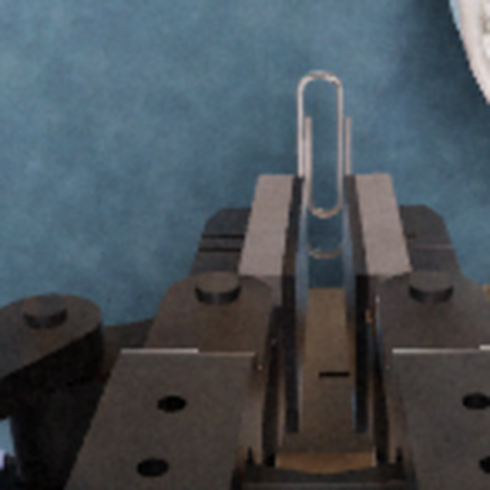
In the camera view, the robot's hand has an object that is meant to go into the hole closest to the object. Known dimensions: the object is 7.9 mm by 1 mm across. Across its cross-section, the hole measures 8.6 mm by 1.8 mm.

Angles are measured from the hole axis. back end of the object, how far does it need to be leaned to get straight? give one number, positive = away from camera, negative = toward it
-5°

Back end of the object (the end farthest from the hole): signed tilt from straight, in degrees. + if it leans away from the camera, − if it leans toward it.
5°

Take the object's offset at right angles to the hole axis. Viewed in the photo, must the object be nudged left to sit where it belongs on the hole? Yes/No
No

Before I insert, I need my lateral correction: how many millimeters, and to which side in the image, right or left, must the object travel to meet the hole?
2.5 mm, right

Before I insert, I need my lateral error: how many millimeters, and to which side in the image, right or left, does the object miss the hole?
2.5 mm, left
